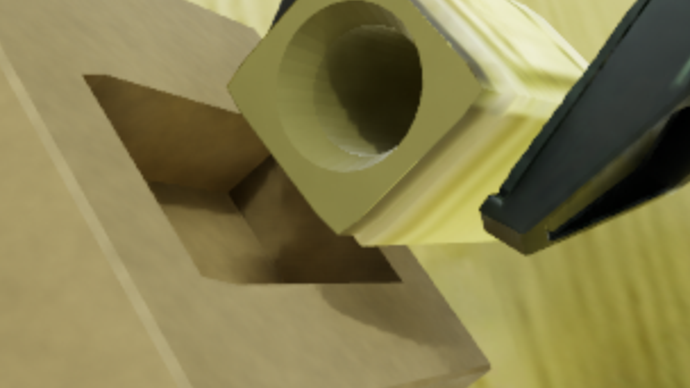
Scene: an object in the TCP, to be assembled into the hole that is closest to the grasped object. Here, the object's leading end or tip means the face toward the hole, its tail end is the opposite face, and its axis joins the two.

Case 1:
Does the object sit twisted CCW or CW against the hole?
It sits twisted 2° CW.
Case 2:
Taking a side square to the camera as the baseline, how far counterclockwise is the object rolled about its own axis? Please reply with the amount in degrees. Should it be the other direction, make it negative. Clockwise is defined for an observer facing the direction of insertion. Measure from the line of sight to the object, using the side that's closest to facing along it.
-23
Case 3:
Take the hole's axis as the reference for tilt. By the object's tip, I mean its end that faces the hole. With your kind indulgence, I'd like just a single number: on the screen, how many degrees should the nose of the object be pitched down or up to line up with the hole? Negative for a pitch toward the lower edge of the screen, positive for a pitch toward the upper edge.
+6°
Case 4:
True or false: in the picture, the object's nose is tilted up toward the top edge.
False
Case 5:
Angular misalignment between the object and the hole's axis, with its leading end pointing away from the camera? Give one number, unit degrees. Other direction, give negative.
5
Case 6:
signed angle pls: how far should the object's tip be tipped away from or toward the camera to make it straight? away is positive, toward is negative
-5°
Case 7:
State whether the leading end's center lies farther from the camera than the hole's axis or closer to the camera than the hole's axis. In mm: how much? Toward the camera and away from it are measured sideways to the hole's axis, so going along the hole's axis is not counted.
8 mm farther
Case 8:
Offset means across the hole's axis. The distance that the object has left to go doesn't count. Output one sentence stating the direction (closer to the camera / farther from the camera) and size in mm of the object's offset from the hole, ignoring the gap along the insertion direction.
The object is 8 mm farther from the camera.
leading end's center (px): [381, 172]
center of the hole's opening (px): [261, 189]
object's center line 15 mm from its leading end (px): [474, 73]
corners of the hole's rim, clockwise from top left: [76, 66], [296, 127], [404, 283], [206, 284]
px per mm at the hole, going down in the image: 9.6
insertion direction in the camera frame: [-0.71, 0.64, 0.28]
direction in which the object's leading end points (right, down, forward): [-0.61, 0.70, 0.36]
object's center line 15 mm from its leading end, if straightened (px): [486, 83]
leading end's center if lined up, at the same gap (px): [321, 135]
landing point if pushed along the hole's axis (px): [324, 221]
